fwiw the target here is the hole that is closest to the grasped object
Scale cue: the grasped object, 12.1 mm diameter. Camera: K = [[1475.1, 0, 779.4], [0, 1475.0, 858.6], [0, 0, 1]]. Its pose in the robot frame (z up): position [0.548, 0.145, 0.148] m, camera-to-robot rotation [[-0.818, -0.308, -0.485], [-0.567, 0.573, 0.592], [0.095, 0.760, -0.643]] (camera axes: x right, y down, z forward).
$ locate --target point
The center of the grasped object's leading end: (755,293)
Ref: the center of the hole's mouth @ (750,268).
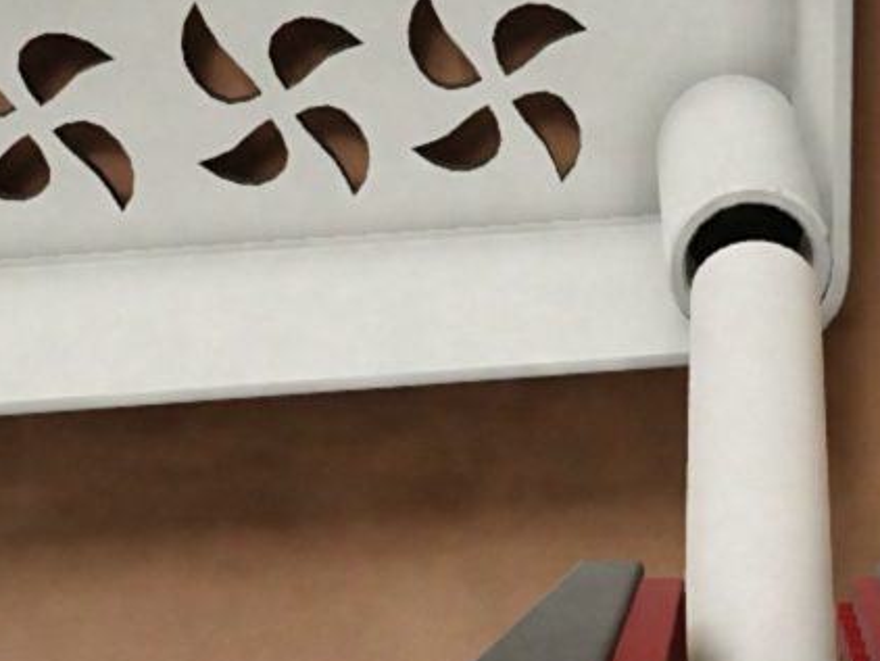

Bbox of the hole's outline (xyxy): [686, 205, 814, 327]
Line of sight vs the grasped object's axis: 40.0°
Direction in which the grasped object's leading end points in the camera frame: [-0.02, -0.87, 0.49]

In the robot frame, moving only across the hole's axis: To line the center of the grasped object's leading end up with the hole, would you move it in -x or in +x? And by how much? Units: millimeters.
0.4 mm +x
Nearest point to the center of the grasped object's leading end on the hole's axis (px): (753,288)

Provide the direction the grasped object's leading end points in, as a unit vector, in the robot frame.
[0.05, -0.20, -0.98]
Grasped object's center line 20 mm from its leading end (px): (757,449)
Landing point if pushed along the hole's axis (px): (752,273)
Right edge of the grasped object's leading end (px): (819,286)

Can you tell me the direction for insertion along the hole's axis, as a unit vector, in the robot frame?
[0.00, 0.00, -1.00]

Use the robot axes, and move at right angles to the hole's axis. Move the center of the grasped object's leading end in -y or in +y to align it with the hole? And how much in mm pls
0.3 mm -y
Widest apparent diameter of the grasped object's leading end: 128 px
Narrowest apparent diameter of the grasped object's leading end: 105 px
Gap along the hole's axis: 3.8 mm

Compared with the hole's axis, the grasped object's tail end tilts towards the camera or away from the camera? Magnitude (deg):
10.5° away

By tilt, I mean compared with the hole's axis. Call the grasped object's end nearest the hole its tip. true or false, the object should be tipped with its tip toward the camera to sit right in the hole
false
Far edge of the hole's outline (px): (759,327)

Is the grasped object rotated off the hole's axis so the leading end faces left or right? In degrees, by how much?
6.0° right
